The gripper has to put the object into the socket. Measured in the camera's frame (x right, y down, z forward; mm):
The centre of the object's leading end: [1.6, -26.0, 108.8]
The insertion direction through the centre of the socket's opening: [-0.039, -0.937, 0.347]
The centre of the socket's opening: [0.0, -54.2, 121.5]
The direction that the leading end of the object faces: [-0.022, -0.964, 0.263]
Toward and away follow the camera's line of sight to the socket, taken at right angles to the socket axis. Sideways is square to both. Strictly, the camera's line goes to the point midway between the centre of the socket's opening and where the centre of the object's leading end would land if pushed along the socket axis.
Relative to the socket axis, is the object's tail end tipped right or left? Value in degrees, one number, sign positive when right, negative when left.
-1.1
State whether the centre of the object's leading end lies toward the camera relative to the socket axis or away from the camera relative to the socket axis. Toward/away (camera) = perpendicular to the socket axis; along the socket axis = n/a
toward
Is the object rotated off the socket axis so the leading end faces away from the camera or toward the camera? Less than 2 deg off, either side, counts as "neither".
toward
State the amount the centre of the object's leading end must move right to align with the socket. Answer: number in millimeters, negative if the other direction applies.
-0.5
